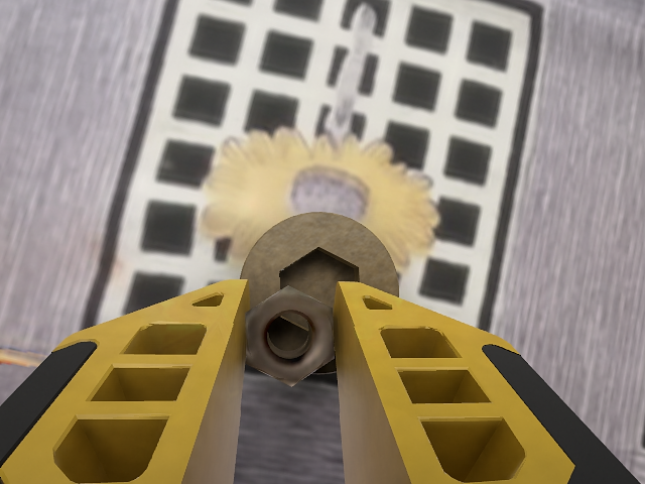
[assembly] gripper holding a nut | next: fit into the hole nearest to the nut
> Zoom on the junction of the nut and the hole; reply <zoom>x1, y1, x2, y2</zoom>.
<zoom>70, 154, 400, 484</zoom>
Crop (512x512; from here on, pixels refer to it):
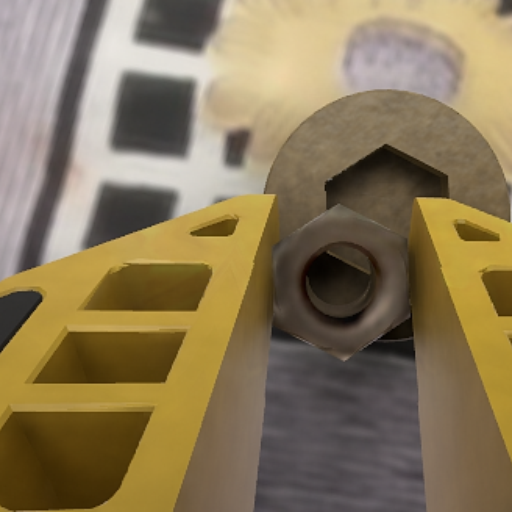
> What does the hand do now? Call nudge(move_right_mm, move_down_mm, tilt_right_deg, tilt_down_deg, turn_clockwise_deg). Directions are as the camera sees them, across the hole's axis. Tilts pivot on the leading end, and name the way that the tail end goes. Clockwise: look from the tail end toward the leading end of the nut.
nudge(7.7, -9.0, 0, 0, 0)
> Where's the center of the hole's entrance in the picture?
(388, 213)
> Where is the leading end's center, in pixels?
(339, 273)
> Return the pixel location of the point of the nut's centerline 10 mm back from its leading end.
(341, 280)
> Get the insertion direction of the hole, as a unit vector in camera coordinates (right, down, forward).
[-0.09, 0.09, 0.99]
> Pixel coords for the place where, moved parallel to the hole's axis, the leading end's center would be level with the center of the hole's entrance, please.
(339, 272)
